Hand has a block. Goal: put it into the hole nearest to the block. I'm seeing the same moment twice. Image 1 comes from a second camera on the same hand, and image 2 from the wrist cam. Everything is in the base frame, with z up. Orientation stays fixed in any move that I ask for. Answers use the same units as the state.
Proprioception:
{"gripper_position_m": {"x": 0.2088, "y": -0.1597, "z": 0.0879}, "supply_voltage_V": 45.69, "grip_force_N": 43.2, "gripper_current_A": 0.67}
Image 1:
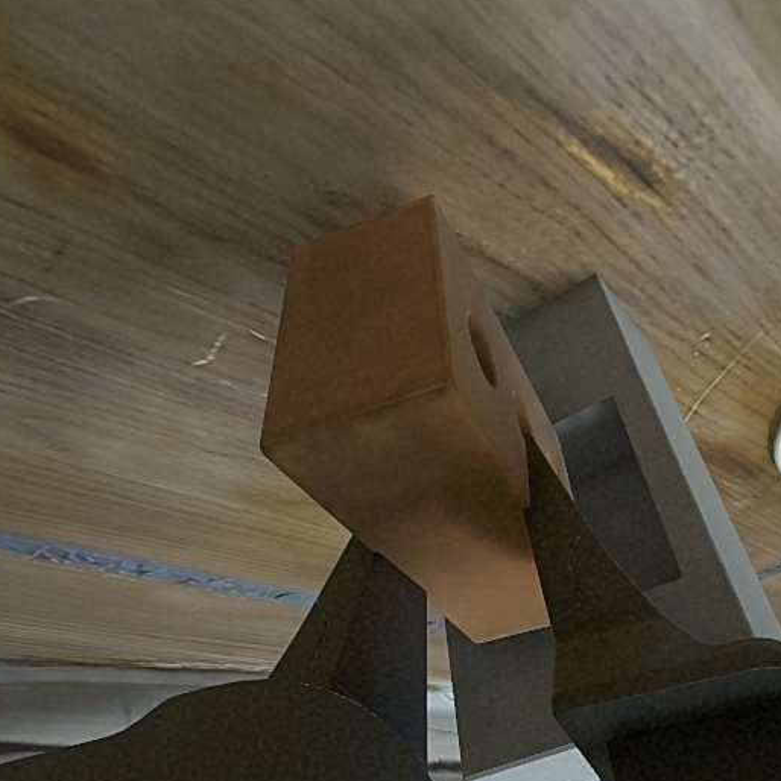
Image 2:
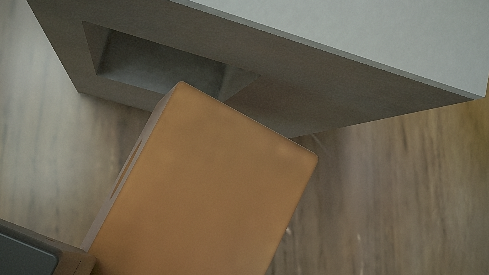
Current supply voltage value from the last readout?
45.69 V
